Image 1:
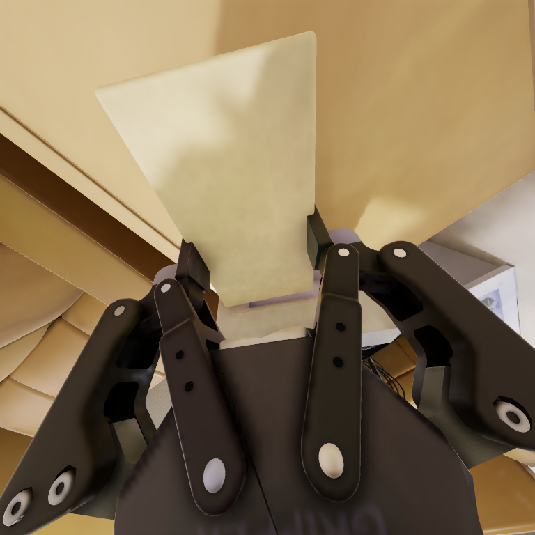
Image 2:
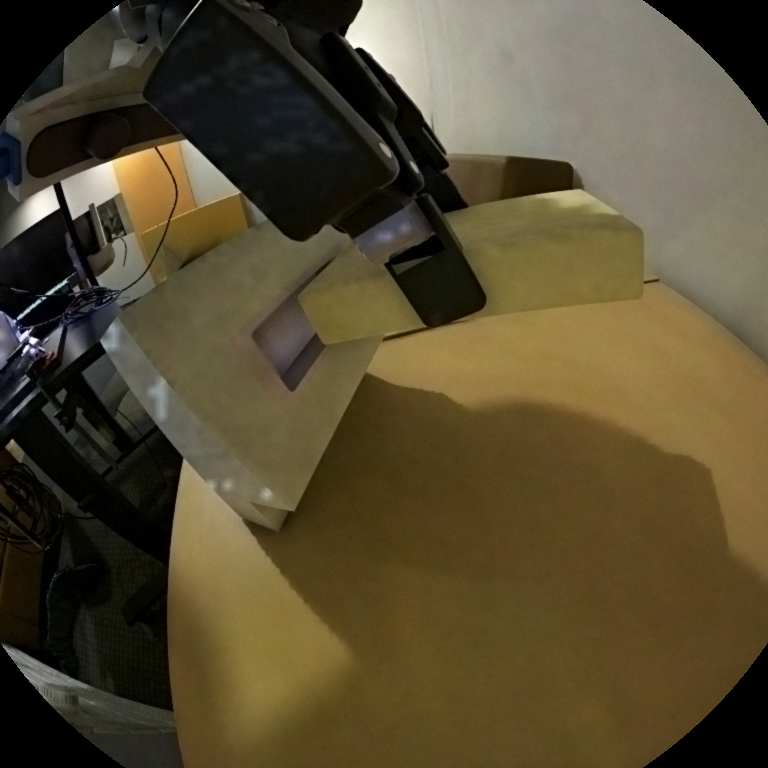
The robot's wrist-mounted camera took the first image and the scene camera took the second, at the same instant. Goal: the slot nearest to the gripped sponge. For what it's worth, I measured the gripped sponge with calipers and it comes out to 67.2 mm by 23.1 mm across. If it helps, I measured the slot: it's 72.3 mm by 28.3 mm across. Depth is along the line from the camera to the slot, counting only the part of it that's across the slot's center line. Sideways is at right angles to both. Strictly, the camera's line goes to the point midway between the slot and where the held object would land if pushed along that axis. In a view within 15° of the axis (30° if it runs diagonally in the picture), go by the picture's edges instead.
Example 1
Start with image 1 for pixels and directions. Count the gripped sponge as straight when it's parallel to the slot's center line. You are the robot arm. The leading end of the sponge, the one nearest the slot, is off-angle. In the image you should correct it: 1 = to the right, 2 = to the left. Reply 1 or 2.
2

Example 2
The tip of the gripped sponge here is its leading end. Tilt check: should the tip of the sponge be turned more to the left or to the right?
left

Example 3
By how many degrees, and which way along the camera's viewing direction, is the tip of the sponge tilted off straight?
3° toward the camera

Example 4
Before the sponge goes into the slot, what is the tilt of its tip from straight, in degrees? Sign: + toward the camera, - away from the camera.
+3°

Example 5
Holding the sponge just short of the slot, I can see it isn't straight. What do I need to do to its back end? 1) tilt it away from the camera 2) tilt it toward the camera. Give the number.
2

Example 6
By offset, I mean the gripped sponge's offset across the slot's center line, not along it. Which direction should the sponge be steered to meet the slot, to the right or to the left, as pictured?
It should be steered to the right.

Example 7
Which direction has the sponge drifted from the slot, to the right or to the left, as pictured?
It has drifted to the left.

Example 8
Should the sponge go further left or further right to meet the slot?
right

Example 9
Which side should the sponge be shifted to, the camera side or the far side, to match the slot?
The far side, 4.5 mm.

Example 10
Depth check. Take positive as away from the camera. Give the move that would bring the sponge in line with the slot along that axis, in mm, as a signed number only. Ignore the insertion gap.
+4.5
